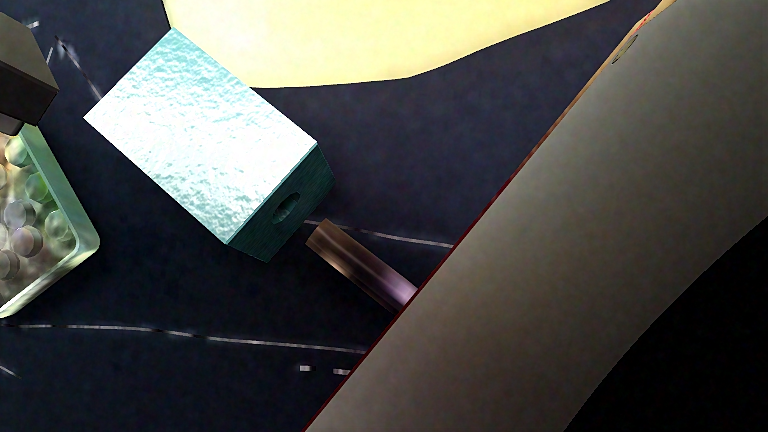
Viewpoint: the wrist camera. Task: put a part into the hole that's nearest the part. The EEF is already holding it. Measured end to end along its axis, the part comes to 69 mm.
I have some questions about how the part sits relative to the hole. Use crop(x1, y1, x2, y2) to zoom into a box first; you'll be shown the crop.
crop(210, 160, 410, 360)
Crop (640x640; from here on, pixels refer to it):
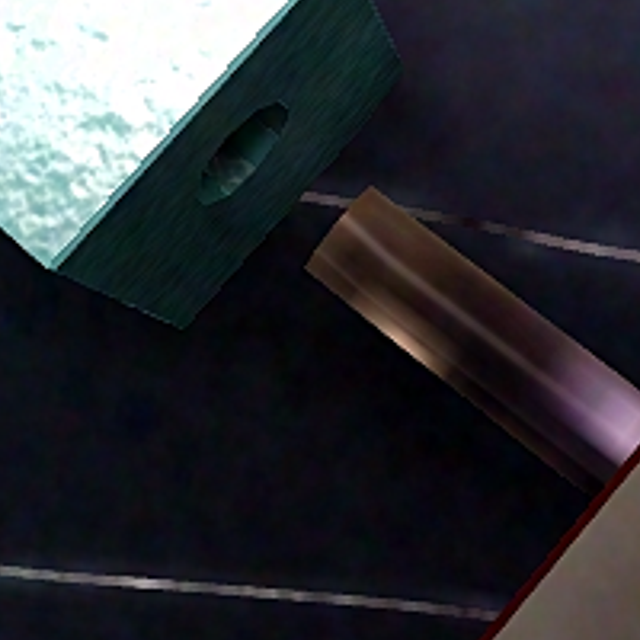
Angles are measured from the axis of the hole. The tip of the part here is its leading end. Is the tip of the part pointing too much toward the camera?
Yes
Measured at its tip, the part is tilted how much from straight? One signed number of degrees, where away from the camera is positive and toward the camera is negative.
-9°
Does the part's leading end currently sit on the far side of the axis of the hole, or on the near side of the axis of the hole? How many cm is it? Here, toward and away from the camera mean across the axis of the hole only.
0.5 cm to the near side
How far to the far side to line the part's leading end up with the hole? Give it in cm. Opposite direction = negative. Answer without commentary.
+0.5
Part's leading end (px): (338, 228)
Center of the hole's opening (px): (243, 153)
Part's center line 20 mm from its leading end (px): (501, 355)
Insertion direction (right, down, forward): [-0.76, -0.62, 0.18]
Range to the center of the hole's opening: 16.6 cm
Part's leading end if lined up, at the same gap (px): (345, 239)
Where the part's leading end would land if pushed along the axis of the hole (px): (234, 140)
